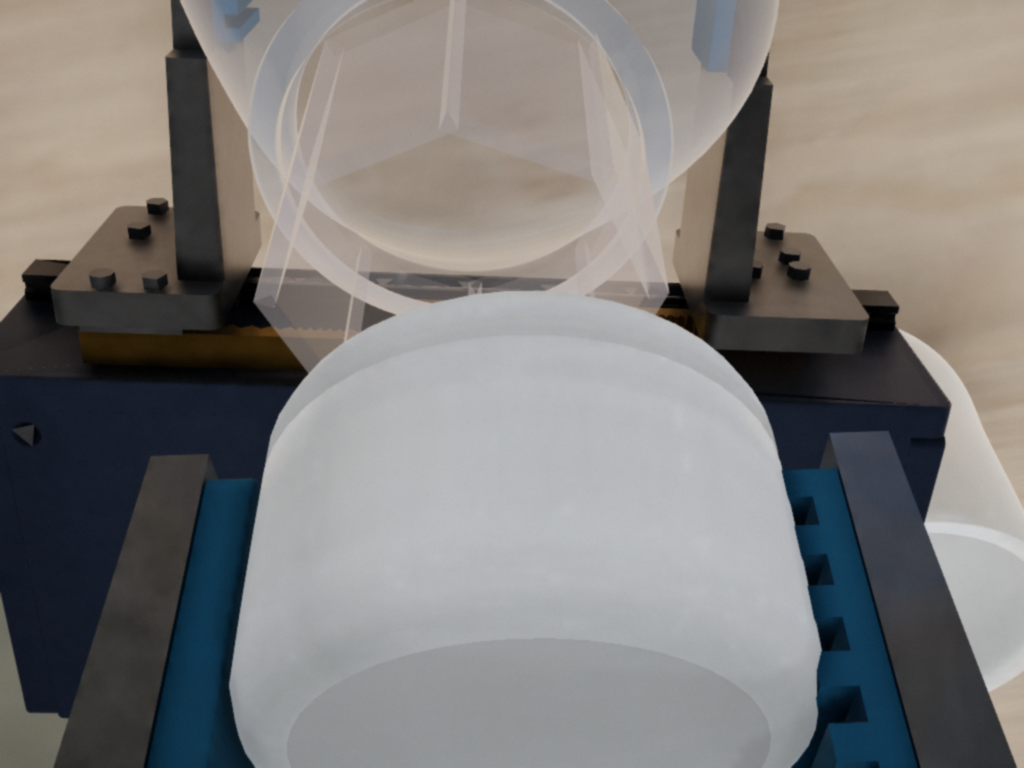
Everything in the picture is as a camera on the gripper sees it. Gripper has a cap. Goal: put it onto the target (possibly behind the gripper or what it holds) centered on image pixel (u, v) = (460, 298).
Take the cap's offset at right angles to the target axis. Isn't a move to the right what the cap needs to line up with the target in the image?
No

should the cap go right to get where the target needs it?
no

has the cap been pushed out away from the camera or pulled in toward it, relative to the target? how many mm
pushed out away from the camera, 7.8 mm

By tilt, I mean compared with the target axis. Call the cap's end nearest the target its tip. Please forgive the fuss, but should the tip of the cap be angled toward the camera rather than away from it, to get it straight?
No
